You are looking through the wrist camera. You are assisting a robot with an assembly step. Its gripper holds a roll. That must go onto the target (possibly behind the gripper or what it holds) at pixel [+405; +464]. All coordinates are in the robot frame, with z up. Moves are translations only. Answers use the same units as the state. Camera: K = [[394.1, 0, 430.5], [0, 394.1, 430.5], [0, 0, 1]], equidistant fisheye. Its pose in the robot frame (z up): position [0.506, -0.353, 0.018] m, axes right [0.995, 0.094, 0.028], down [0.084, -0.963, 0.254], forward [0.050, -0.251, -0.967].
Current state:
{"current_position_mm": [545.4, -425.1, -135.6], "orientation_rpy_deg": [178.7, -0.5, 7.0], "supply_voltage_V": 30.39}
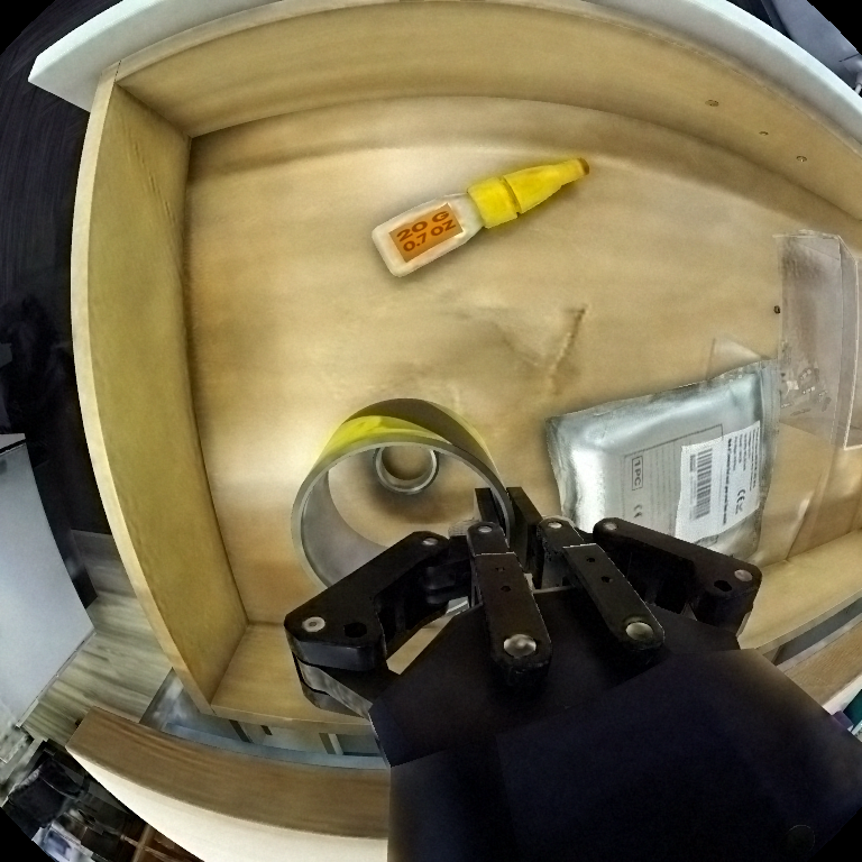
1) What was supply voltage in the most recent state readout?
30.39 V
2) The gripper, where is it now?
[545.4, -425.1, -135.6]
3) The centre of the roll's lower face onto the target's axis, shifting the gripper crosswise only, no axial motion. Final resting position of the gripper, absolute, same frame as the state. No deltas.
[544.3, -418.7, -135.6]
